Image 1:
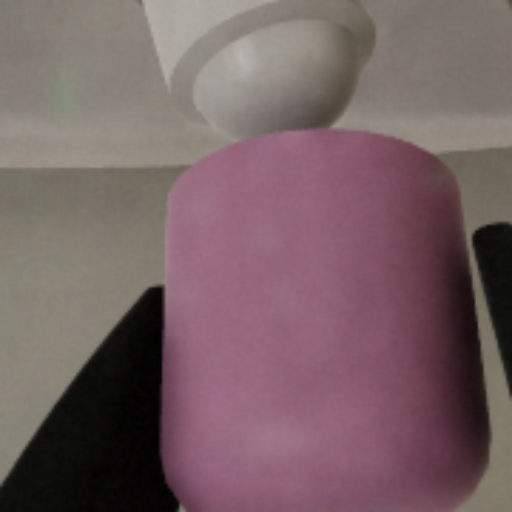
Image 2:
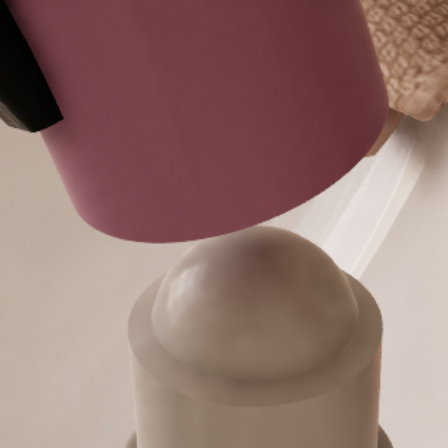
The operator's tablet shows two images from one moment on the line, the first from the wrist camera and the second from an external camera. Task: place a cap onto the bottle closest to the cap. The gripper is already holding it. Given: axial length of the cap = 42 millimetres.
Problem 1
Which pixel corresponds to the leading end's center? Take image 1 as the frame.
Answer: (314, 208)
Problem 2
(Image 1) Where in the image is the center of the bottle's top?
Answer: (299, 133)
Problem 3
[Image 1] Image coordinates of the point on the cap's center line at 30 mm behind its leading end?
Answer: (325, 433)
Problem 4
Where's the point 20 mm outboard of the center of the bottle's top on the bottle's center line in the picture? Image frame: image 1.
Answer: (349, 262)
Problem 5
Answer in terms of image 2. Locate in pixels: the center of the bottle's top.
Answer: (254, 244)
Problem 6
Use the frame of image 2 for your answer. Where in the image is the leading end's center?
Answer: (228, 142)
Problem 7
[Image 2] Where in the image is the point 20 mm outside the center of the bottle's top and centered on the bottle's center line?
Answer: (251, 90)
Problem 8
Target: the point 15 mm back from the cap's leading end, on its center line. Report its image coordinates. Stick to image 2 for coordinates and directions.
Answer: (183, 22)
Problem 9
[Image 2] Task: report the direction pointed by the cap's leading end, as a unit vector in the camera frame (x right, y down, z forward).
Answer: [0.27, 0.75, 0.61]
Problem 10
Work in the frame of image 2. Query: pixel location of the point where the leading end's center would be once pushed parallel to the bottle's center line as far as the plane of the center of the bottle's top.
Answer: (231, 235)
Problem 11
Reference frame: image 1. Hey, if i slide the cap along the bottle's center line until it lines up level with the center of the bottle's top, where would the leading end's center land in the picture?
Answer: (284, 128)
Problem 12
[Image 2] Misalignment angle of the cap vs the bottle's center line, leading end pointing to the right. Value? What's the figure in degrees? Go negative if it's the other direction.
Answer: 16
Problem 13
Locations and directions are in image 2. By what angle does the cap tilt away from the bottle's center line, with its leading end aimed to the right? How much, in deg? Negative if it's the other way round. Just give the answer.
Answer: 16
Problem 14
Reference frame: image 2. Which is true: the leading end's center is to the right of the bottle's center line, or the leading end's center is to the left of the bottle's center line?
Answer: left
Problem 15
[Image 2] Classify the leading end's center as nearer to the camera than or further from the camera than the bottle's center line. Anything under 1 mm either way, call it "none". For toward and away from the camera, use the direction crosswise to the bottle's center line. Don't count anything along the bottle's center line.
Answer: further
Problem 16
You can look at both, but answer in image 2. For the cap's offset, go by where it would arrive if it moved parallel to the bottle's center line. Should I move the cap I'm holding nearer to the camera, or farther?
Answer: I should move it nearer.
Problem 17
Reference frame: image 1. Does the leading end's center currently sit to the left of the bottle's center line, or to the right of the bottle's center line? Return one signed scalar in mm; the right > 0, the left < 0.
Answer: -2
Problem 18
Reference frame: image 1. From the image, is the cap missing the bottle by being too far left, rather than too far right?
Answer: Yes
